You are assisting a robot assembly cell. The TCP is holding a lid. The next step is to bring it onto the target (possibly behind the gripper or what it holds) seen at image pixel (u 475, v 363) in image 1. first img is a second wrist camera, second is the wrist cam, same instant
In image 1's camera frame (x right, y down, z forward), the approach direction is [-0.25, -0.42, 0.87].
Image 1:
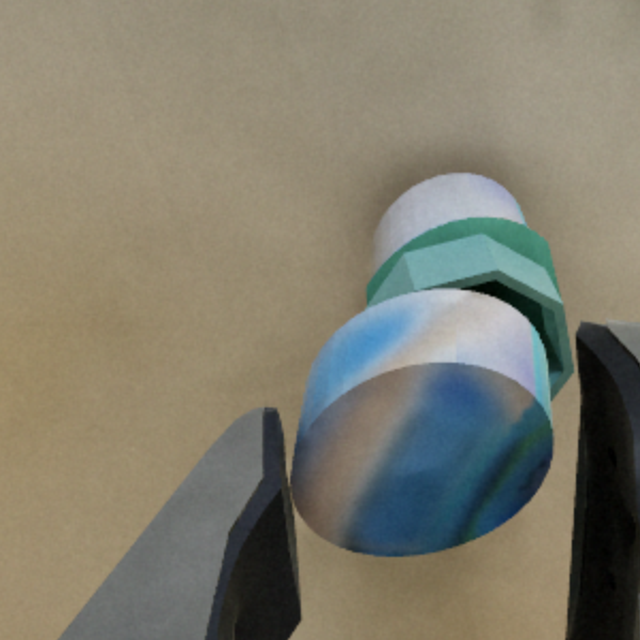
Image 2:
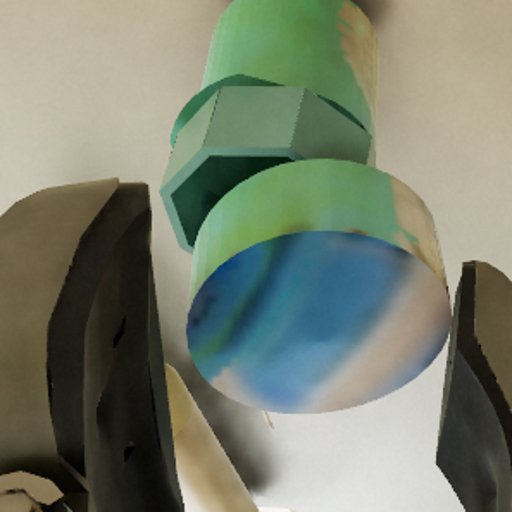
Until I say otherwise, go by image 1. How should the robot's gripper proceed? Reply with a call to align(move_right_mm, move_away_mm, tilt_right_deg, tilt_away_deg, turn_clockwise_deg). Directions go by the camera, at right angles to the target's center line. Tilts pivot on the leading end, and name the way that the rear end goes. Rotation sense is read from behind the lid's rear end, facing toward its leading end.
align(6.9, 2.0, 10, -8, 0)
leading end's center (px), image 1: [426, 386]
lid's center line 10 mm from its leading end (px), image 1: [427, 443]
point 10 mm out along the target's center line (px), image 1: [489, 405]
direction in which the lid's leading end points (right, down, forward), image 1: [-0.11, -0.58, 0.81]
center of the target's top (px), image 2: [264, 224]
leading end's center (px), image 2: [314, 261]
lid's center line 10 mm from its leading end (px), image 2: [312, 316]
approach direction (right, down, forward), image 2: [0.17, -0.85, 0.50]
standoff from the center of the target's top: 4.6 mm
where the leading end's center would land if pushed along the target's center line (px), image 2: [319, 233]
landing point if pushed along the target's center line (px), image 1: [420, 368]
